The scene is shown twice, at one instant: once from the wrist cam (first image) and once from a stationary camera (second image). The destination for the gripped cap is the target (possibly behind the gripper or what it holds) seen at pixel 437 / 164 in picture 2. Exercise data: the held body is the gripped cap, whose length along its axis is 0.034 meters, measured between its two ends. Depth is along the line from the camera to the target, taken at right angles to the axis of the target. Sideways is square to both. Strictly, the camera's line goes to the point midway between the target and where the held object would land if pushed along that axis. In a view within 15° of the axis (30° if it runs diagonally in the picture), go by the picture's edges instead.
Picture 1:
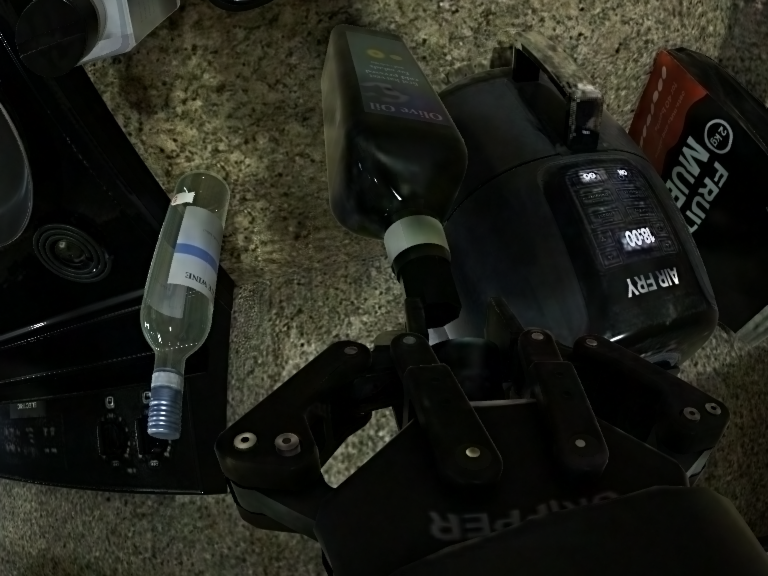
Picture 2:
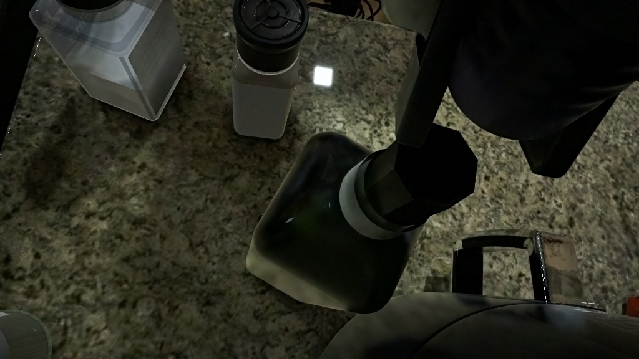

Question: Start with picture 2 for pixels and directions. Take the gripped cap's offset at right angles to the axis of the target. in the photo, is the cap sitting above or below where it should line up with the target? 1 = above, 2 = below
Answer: 1

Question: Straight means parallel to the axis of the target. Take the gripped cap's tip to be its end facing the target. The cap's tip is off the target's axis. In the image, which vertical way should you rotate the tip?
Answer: Up

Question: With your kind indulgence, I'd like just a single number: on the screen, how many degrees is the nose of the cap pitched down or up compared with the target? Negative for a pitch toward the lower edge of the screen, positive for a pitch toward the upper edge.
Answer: -6°

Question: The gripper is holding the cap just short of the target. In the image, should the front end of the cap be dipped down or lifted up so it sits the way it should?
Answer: up

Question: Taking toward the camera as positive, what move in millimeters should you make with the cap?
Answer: 12 mm

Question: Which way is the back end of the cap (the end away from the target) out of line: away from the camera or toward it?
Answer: Toward it

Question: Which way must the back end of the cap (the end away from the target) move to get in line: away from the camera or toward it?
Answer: Away from the camera

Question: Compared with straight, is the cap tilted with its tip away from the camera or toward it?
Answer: It's tilted with its tip away from the camera.
